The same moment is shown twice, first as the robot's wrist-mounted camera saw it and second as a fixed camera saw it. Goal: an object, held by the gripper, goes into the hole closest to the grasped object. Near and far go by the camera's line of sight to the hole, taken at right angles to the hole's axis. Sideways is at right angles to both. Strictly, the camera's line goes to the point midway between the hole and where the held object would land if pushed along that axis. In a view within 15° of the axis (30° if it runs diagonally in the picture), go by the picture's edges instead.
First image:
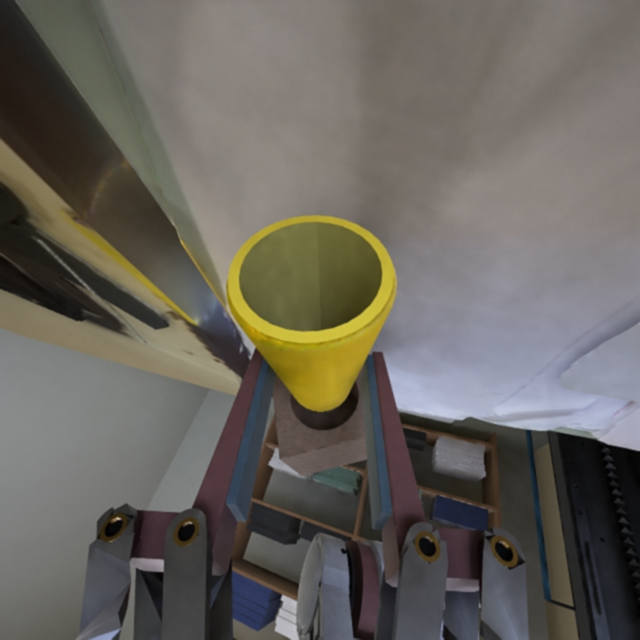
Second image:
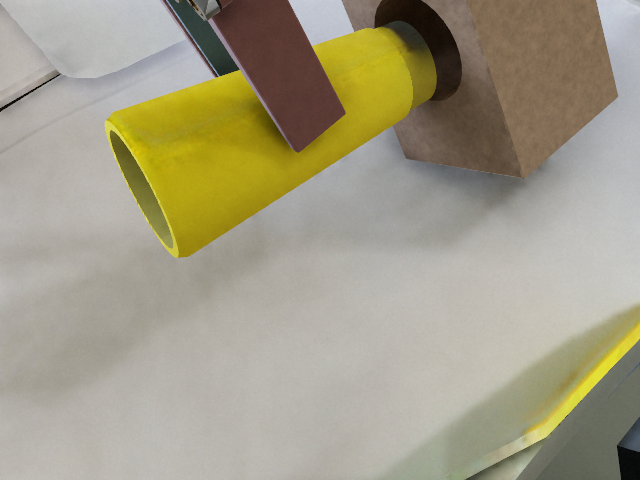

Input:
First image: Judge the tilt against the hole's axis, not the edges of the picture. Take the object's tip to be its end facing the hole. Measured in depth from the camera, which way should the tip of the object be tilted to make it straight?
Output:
Toward the camera
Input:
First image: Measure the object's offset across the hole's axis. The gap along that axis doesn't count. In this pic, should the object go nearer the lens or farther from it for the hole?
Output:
Nearer
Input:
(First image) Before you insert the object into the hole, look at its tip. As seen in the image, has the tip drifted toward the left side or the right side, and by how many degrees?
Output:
The left side, 5 degrees
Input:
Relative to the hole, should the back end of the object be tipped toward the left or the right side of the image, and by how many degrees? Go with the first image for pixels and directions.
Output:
Toward the left side, 5 degrees
